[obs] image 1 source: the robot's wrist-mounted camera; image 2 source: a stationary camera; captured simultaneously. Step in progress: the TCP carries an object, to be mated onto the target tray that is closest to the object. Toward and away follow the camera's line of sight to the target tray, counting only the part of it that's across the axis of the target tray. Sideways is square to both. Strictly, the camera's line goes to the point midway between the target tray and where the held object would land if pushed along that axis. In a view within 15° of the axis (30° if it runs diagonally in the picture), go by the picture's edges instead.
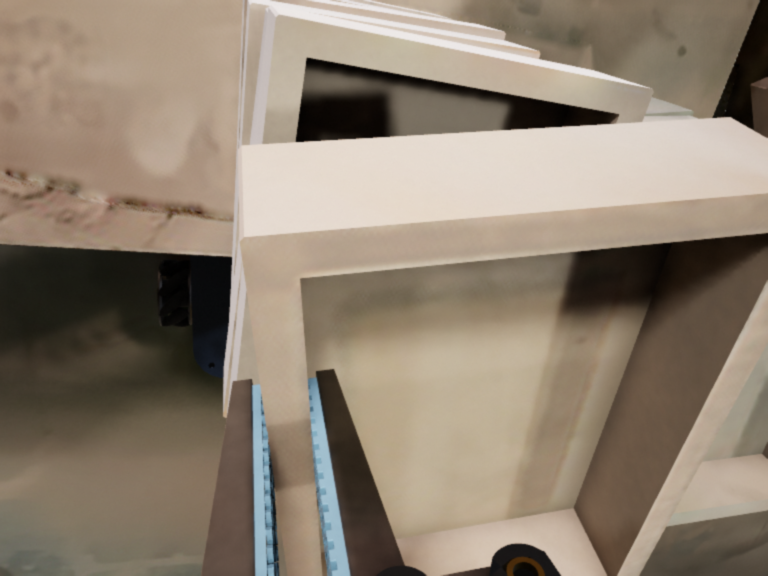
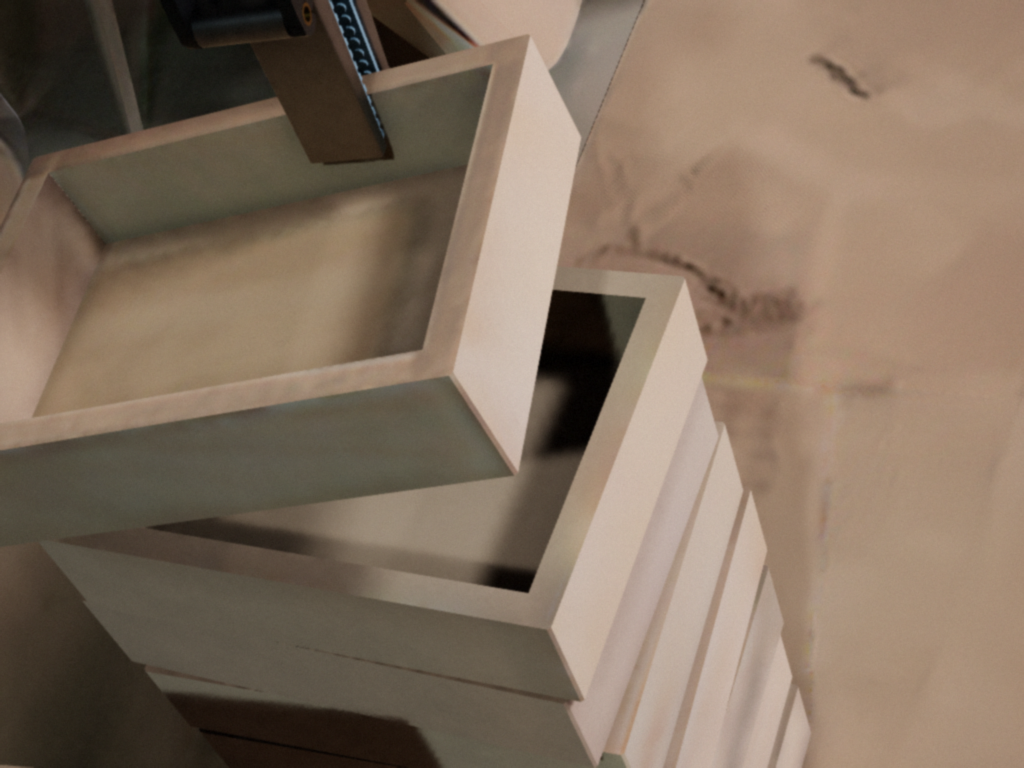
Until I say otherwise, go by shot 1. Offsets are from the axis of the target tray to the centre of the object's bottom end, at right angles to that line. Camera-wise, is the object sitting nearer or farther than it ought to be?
farther

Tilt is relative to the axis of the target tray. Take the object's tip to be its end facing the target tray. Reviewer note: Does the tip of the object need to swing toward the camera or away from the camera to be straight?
The tip needs to swing 7° away from the camera.

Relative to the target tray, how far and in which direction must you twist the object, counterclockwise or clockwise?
Twist it 12° clockwise.

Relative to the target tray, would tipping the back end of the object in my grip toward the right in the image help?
Yes

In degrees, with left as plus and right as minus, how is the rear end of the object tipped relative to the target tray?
+5°

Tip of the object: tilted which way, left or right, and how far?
5° to the right
